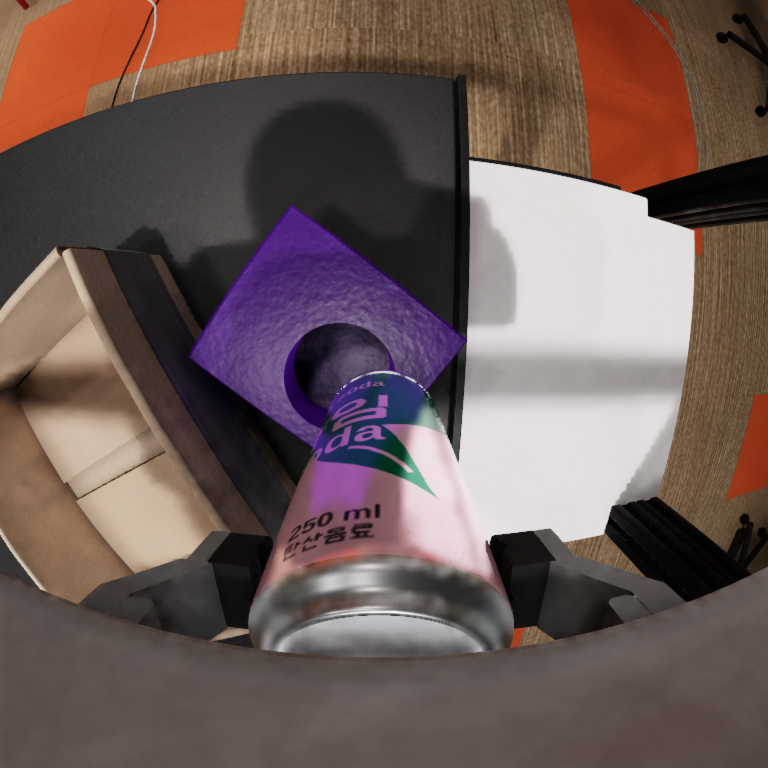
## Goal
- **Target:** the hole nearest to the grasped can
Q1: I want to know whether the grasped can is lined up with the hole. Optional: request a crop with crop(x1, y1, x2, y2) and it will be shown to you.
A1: crop(140, 290, 610, 760)
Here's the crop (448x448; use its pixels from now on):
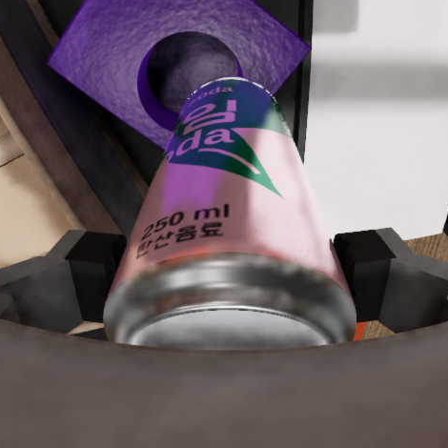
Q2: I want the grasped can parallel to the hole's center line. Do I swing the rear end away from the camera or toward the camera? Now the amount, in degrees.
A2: toward, 1 degree
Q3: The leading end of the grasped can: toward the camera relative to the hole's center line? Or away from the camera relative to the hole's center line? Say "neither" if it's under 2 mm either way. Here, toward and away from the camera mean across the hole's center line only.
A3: away
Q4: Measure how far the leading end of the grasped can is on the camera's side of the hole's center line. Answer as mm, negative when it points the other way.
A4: -19.5
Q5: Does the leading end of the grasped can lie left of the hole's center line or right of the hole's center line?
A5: right
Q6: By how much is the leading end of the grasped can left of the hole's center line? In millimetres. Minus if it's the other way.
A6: -19.9
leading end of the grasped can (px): (231, 125)
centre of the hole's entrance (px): (190, 85)
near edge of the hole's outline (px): (187, 31)
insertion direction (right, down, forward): [-0.07, -0.24, 0.97]
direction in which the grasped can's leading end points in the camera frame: [0.00, -0.26, 0.97]
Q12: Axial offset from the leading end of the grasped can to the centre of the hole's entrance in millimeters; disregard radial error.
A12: Unclear from nearly end-on: about 0 to 14 mm. A side view would help.
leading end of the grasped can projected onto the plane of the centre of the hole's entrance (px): (230, 118)
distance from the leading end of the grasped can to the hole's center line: 27.9 mm
